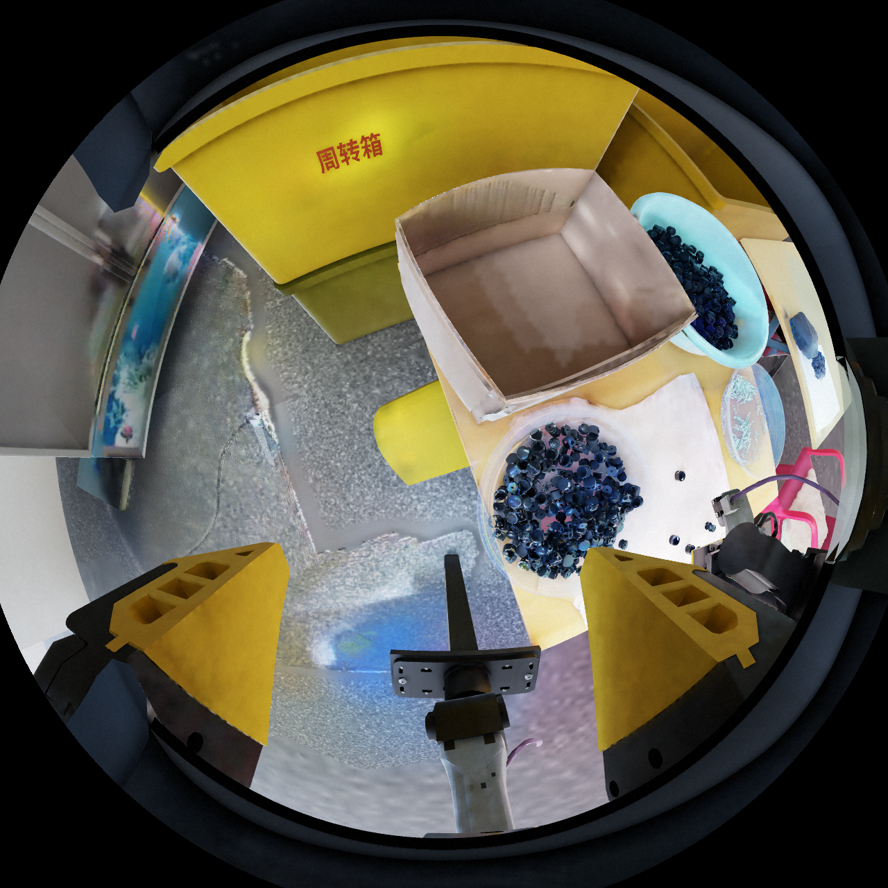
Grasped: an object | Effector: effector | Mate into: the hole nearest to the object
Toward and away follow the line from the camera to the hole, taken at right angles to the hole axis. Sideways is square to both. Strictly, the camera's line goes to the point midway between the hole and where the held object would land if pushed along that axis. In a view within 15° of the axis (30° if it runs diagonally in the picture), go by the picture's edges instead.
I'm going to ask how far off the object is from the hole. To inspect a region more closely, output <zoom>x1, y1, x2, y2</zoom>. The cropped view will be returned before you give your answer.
<zoom>640, 520, 740, 620</zoom>
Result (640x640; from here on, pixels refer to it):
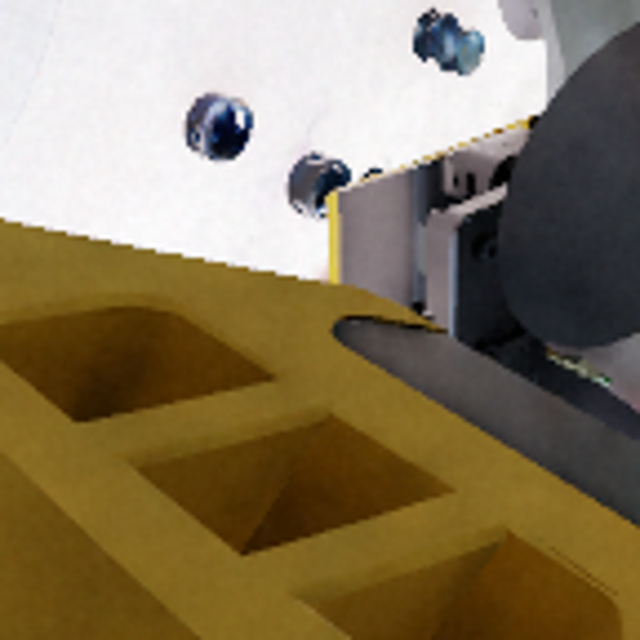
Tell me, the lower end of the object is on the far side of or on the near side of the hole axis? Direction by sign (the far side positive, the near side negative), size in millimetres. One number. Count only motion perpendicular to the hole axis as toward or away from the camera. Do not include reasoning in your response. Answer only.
-1.9
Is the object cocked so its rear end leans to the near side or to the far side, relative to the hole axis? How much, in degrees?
Can't tell exactly from this view: probably between 30° to the near side and 0°. A closer look or another angle would help.
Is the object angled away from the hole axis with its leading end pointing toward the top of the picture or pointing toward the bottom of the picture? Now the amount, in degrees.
Unclear from this view: probably between 26° up and 4° down. A closer look or another angle would help.
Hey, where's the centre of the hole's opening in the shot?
(331, 191)
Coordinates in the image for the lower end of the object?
(370, 192)
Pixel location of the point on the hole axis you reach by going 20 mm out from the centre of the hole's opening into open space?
(382, 209)
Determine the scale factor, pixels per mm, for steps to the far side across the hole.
2.4
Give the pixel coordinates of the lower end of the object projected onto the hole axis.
(370, 204)
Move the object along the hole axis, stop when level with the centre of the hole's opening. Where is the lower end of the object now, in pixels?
(330, 179)
